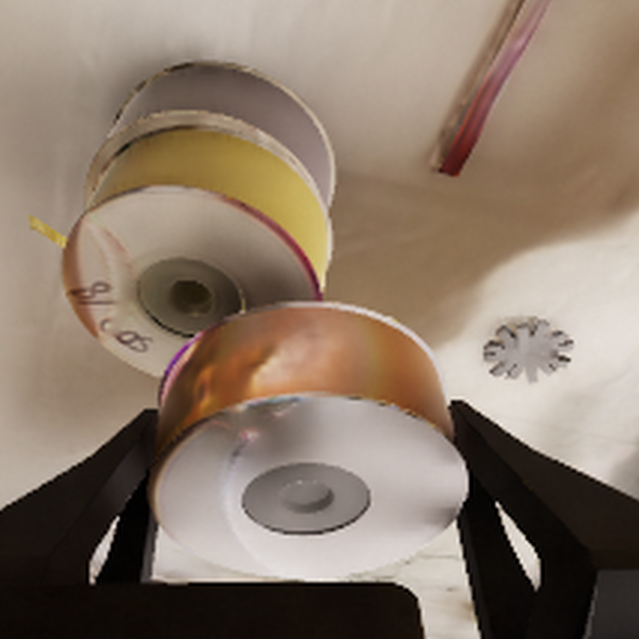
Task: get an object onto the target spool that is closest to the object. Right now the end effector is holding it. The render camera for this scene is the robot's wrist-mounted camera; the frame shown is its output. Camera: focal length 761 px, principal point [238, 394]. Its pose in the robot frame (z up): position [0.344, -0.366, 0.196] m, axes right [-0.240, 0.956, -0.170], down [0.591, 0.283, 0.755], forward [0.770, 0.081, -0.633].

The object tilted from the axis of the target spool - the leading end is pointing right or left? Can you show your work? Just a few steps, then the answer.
Leading end at [300, 409]
20 mm back along its center line: [304, 476]
If it were straight, that would be at [290, 477]
The difference has a component of 13.3 px right
At about 4.47 px/mm, that's 13.3 / 4.47 = 3.0 mm
Its tail end leans asin(3.0 / 20) = 9° that way, so its leading end points left
Answer: Left
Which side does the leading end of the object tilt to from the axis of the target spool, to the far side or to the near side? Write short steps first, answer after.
Leading end at [300, 409]
20 mm back along its center line: [304, 476]
If it were straight, that would be at [290, 477]
The difference has a component of 2.9 px to the near side
At about 2.55 px/mm, that's 2.9 / 2.55 = 1.1 mm
Its tail end leans asin(1.1 / 20) = 3° that way, so its leading end points to the far side
Answer: Far side
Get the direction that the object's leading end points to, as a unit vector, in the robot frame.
[0.07, -0.14, -0.99]
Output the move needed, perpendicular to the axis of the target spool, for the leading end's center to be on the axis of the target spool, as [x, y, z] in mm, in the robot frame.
[1.2, -33.1, 0.0]
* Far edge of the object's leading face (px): [274, 489]
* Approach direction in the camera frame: [0.17, -0.76, 0.63]
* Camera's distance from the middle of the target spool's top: 20.0 cm
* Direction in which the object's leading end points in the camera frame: [0.01, -0.74, 0.67]
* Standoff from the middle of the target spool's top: 25.6 mm
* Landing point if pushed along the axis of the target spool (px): [312, 334]
